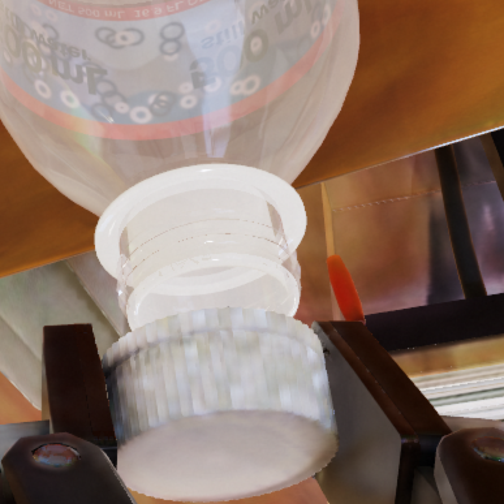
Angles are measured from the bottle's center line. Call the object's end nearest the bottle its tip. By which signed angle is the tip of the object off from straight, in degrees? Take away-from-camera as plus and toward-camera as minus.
-2.0°
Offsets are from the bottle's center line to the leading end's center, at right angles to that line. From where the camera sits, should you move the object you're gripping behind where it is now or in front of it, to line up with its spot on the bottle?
Behind
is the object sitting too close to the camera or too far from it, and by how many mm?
too close to the camera, 5.2 mm
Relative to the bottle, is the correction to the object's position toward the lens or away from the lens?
Away from the lens
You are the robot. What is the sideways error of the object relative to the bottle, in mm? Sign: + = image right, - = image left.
-1.8 mm
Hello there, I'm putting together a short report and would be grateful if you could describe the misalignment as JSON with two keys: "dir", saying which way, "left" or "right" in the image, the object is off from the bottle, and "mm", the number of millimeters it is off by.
{"dir": "left", "mm": 1.8}
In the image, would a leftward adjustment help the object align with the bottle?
No
